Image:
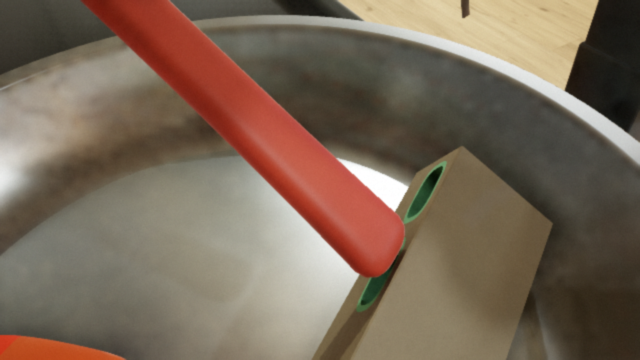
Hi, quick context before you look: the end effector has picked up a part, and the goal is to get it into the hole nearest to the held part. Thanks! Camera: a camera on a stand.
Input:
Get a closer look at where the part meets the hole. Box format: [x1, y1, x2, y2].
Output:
[180, 30, 510, 360]
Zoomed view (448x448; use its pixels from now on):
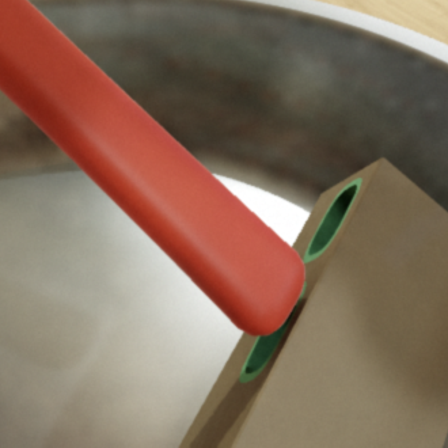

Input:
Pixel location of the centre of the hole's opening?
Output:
(273, 330)

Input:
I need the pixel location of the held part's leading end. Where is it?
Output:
(287, 308)

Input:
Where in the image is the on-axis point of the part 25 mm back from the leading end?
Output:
(198, 222)

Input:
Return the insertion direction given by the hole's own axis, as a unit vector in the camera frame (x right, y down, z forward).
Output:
[0.77, 0.62, 0.13]

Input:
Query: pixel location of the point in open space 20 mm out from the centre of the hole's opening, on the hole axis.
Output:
(198, 270)

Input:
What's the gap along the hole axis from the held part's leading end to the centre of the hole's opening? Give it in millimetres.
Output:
2.3 mm

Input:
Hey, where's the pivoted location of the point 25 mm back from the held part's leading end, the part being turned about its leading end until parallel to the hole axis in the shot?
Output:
(189, 229)

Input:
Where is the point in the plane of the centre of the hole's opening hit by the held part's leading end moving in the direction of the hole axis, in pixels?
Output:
(296, 315)

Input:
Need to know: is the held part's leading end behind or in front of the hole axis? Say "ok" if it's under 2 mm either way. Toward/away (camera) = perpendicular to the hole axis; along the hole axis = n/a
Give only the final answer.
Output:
in front

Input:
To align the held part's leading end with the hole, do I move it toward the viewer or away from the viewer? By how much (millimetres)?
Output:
5.4 mm away

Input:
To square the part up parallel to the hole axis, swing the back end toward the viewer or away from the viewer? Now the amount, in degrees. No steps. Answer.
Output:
4 degrees away

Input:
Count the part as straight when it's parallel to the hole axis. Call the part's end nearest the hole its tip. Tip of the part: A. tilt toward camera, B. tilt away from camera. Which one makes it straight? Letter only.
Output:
A

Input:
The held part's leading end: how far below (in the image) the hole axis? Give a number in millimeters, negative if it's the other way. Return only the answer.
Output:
-5.2

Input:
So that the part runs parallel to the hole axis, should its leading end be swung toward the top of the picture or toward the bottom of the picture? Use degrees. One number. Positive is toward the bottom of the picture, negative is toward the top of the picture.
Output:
-5

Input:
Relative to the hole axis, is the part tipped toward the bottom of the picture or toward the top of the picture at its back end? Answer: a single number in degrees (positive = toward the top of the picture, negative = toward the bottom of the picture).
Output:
5
